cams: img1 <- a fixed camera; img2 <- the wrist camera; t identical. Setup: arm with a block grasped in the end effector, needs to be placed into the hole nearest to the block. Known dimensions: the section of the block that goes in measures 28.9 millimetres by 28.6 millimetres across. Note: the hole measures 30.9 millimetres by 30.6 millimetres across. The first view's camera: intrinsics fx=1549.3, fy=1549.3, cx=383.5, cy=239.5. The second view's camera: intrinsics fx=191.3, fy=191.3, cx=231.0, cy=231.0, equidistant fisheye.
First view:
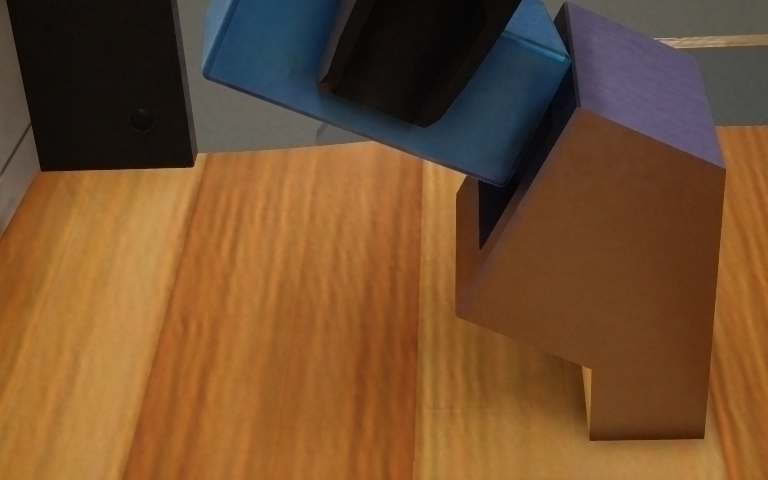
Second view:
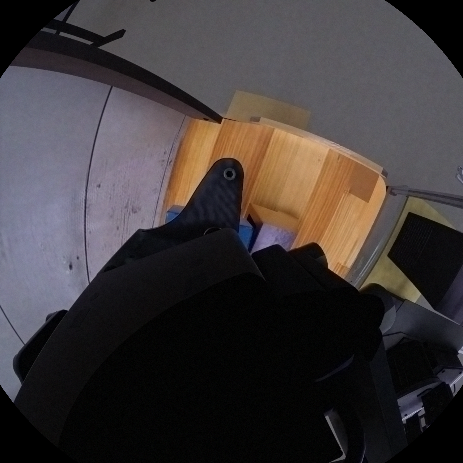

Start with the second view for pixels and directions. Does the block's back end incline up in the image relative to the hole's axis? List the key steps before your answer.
Leading end at [245, 240]
10 mm back along its center line: [233, 237]
If it were straight, that would be at [233, 236]
The difference has a component of 1.1 px down in the image
At about 1.3 px/mm, that's 1.1 / 1.3 = 0.8 mm
Its back end leans asin(0.8 / 10) = 5° that way, so its leading end points up in the image
Answer: No
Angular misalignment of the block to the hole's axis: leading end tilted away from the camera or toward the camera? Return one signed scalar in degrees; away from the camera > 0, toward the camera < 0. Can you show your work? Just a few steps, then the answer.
If it were straight, the block would be seen about 73° from end-on
It's seen about 74° from end-on
Its back end leans 74 - 73 = 1° away from the camera, so its leading end points toward the camera
Answer: -1
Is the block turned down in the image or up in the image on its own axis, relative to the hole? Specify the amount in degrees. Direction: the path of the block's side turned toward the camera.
Up, 7 degrees
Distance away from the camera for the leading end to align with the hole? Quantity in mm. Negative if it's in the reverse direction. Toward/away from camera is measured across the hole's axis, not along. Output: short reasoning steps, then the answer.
The second view: leading end at [245, 240], hole at [245, 235]
The first view: leading end at [527, 95], hole at [513, 149]
Let g be the gap along the axis, d the offset away from the second view's camera, and s the offset downward in the second view
s ≈ 3.5 mm
In the second view it looks -0.7 mm out along the axis: 0.96 g + 0.29 d = -0.7
In the first view it looks -10.6 mm across the axis (down is positive): 1.0 d + 0.08 s = -10.6
Solving: g = 2.6 mm, d = -10.9 mm
Answer: 10.9
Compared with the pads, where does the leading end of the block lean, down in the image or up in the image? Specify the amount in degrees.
Can't tell exactly from this view: probably between 25 degrees up and 49 degrees down. A closer look or another angle would help.
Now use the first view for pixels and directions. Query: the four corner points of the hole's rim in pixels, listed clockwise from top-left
[546, 49], [553, 125], [479, 252], [478, 170]
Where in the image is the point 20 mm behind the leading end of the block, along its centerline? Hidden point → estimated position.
[433, 58]
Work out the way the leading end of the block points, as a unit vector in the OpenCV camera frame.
[0.91, 0.32, 0.27]
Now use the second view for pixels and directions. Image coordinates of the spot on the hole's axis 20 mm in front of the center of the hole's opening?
[223, 229]
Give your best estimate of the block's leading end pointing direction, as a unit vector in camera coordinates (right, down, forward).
[0.96, 0.19, 0.20]
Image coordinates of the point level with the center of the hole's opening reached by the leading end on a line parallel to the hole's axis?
[248, 240]
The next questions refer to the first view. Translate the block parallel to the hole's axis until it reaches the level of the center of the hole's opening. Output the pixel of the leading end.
[540, 100]
